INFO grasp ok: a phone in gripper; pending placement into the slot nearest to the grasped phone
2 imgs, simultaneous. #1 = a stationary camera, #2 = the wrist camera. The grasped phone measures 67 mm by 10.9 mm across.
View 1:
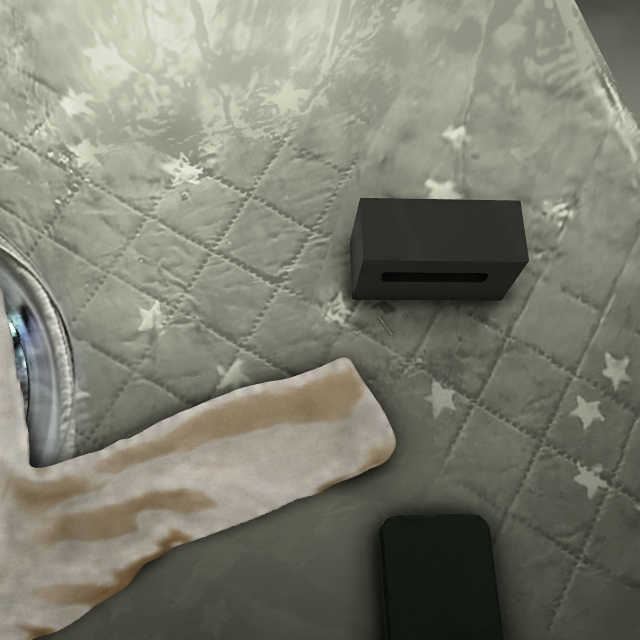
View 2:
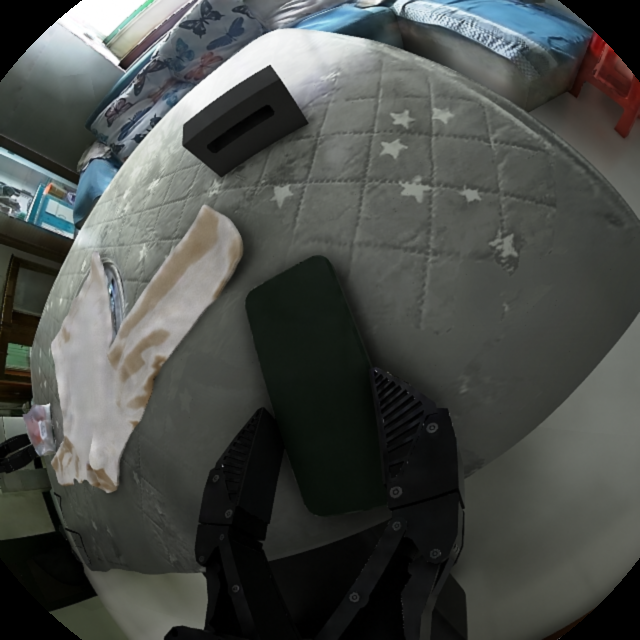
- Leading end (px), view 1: (432, 515)
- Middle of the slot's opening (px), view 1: (434, 277)
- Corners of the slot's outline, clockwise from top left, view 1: (382, 272), (489, 273), (484, 282), (379, 281)
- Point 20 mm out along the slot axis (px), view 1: (436, 305)
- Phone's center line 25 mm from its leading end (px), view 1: (436, 558)
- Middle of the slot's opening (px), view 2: (239, 129)
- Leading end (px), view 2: (283, 274)
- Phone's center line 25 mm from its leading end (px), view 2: (293, 306)
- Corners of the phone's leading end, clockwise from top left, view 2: (246, 290), (316, 252), (322, 257), (254, 294)
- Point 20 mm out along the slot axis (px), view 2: (242, 139)
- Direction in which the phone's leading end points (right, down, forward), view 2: [-0.31, -0.90, 0.31]
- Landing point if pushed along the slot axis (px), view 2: (247, 149)
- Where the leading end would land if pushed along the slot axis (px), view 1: (414, 293)
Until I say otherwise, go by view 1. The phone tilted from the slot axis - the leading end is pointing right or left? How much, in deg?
1° left
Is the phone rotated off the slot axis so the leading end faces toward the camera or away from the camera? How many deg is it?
1° away
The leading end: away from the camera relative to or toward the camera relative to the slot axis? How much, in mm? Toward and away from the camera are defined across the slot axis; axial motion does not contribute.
22 mm away
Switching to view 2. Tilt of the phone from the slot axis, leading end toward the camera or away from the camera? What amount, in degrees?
2° away
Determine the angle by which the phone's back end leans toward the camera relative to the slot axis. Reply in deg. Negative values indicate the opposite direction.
2
